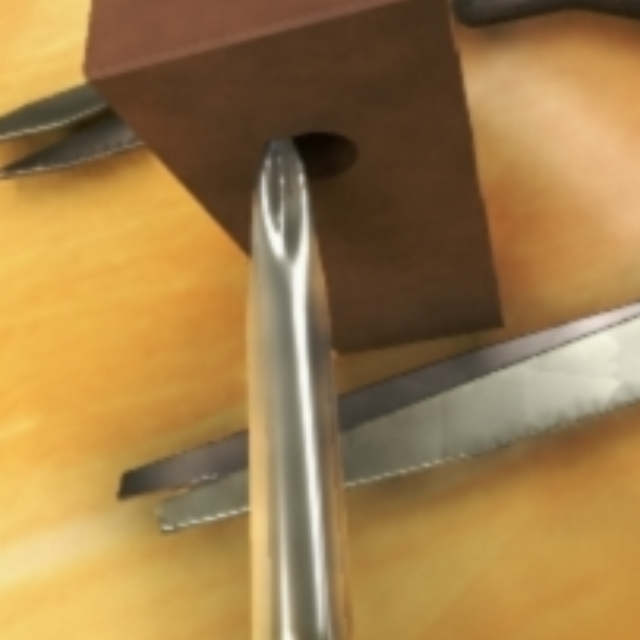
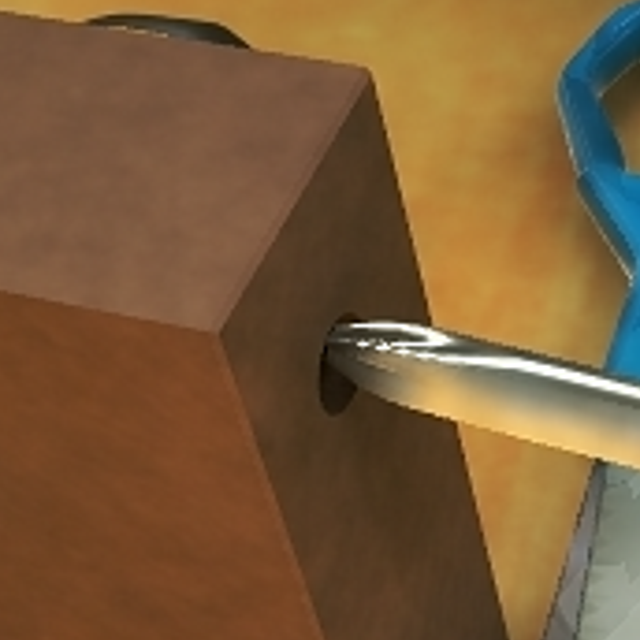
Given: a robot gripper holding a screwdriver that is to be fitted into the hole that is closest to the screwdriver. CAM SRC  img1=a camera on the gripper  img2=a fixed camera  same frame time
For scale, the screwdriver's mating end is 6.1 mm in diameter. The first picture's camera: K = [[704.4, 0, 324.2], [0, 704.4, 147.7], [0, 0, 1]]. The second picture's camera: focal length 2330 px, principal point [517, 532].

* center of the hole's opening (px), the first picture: [314, 157]
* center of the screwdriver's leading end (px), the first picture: [280, 145]
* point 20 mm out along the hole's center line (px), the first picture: [337, 385]
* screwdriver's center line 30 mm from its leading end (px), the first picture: [298, 559]
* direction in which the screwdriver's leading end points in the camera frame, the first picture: [-0.07, -0.87, 0.49]
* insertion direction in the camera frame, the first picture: [-0.09, -0.83, 0.54]
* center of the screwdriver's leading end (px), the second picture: [331, 343]
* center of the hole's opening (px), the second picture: [342, 364]
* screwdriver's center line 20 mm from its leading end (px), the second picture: [586, 411]
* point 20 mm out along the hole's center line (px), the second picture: [591, 414]
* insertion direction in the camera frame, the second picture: [-0.92, -0.20, 0.32]
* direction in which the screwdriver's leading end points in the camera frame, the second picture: [-0.92, -0.26, 0.30]
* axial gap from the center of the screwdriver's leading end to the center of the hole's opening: 1 mm
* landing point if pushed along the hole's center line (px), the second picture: [320, 341]
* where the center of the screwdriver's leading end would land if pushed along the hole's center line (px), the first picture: [279, 136]
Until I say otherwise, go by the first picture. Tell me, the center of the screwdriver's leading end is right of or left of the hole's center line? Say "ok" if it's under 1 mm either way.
left
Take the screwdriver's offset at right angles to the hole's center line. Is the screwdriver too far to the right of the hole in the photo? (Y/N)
N
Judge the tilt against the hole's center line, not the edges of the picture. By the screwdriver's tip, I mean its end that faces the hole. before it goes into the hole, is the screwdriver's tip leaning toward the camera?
yes
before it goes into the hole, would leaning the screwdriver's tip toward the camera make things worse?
yes
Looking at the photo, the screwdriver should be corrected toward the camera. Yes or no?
No
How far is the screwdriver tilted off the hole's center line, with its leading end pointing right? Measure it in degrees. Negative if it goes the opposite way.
+1
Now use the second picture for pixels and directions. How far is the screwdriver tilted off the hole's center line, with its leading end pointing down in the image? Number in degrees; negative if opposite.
-4
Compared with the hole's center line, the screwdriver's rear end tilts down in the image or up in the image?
down
